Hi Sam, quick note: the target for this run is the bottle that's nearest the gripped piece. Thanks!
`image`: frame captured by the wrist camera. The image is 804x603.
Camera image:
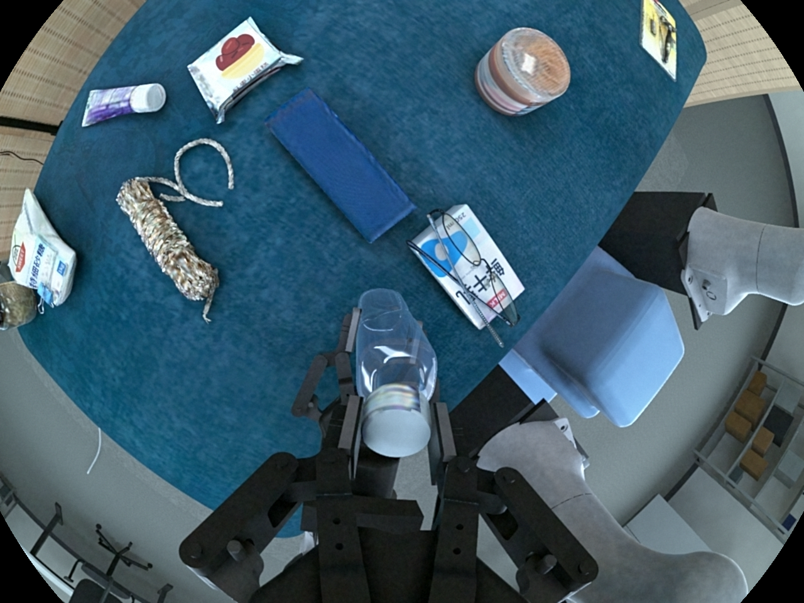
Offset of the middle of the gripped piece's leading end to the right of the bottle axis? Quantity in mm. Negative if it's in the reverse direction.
-4.2
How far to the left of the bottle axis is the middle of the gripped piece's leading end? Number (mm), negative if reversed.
4.2
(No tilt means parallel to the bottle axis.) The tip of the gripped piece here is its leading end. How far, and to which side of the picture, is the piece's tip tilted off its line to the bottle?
8° to the right
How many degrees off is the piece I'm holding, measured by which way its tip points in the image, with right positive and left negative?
8°
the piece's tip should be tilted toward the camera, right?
no
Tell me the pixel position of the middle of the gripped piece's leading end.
(396, 409)
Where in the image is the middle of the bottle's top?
(403, 403)
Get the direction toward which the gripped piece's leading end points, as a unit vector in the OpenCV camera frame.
[-0.01, -0.37, 0.93]
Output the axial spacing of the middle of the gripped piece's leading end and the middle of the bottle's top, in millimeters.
5.6 mm
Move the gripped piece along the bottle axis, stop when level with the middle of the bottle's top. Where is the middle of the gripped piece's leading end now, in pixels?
(395, 403)
